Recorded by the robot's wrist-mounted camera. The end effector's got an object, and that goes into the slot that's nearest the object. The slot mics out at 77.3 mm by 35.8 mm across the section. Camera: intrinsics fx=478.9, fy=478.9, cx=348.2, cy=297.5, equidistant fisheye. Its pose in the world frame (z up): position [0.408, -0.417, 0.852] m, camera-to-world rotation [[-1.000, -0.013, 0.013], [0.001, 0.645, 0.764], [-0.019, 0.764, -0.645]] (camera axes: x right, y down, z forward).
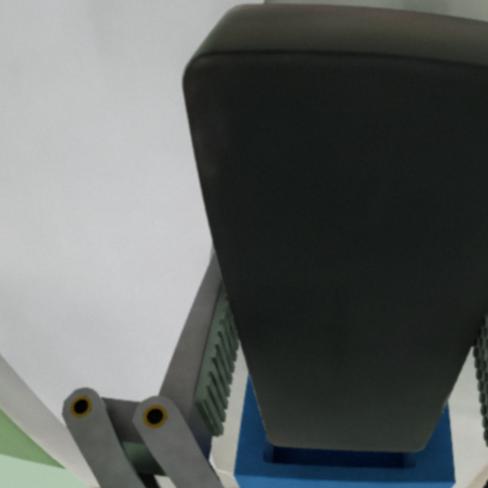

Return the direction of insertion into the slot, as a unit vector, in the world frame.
[0.05, 1.00, 0.00]
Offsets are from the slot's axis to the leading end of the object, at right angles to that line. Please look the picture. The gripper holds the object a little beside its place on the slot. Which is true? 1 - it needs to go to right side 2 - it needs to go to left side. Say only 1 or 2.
2
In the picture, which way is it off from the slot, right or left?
right
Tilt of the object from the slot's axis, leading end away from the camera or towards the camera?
Away
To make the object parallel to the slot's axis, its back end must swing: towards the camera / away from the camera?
Away
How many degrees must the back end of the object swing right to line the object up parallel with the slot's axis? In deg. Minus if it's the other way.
0
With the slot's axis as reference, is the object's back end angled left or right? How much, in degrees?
0°
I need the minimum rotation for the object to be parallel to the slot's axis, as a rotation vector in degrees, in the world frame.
[2, 0, -1]
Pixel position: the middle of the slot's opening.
x=340, y=434
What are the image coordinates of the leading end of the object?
x=347, y=421
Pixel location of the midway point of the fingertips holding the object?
x=359, y=257
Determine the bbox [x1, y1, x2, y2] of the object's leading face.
[275, 389, 417, 453]
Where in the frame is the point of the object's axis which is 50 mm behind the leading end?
x=352, y=370
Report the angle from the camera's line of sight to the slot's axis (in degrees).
24°
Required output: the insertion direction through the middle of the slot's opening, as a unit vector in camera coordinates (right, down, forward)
[-0.05, 0.64, 0.76]
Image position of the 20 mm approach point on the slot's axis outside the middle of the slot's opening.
x=341, y=417
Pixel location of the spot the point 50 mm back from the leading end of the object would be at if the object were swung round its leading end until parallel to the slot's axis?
x=353, y=367
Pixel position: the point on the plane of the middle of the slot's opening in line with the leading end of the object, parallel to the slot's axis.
x=346, y=435
